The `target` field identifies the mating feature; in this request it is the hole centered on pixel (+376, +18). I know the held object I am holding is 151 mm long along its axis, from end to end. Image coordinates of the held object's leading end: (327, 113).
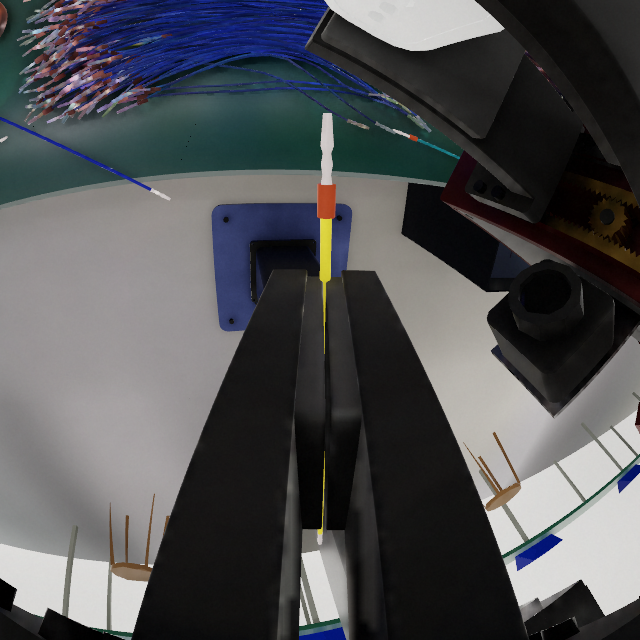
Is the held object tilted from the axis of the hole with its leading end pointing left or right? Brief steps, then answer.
Leading end at (327, 113)
50 mm back along its center line: (323, 368)
If it were straight, that would be at (218, 361)
The difference has a component of 102.8 px right
At about 4.78 px/mm, that's 102.8 / 4.78 = 21.5 mm
Its rear end leans asin(21.5 / 50) = 25° that way, so its leading end points left
=> Left
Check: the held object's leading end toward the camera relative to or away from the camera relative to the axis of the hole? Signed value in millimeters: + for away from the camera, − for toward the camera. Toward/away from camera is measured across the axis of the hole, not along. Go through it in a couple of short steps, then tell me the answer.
Leading end at (327, 113), hole at (376, 18)
Gap along the axis ≈ 16.2 mm
Pushed straight in, it lands at (370, 35)
Its miss has a component of 18.3 px away from the camera
Scale that way ≈ 2.67 px/mm
Offset = 18.3 / 2.67 = 6.9 mm
=> 6.9
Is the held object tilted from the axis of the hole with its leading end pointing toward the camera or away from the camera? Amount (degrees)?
5° toward
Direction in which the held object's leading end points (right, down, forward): [0.01, -0.86, -0.51]
